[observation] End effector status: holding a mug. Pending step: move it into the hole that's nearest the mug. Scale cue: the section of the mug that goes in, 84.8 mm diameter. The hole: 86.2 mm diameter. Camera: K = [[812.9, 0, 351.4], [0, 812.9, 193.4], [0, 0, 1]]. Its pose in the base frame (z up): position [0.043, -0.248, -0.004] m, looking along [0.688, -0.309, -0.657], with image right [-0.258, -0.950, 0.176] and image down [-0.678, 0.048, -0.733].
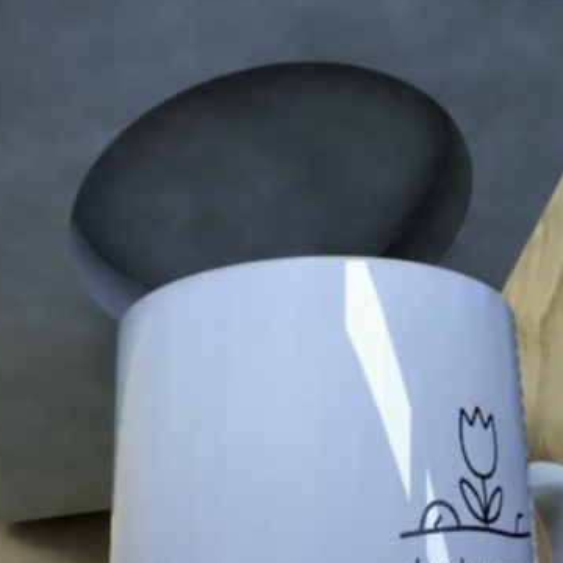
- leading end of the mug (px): [318, 334]
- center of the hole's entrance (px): [282, 229]
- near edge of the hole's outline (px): [236, 69]
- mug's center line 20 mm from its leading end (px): [321, 426]
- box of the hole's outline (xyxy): [69, 62, 471, 351]
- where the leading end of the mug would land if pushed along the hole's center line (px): [304, 282]

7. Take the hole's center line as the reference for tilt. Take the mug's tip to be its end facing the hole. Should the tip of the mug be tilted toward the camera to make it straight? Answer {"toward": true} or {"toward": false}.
{"toward": false}

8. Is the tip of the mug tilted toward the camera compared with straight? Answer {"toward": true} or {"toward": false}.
{"toward": true}

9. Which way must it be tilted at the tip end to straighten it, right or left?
left

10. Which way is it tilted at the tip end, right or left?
right

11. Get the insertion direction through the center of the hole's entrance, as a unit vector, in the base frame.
[1.00, 0.00, 0.00]

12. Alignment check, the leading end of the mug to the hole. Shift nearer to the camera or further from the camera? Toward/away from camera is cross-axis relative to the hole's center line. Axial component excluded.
nearer
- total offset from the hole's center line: 19.7 mm
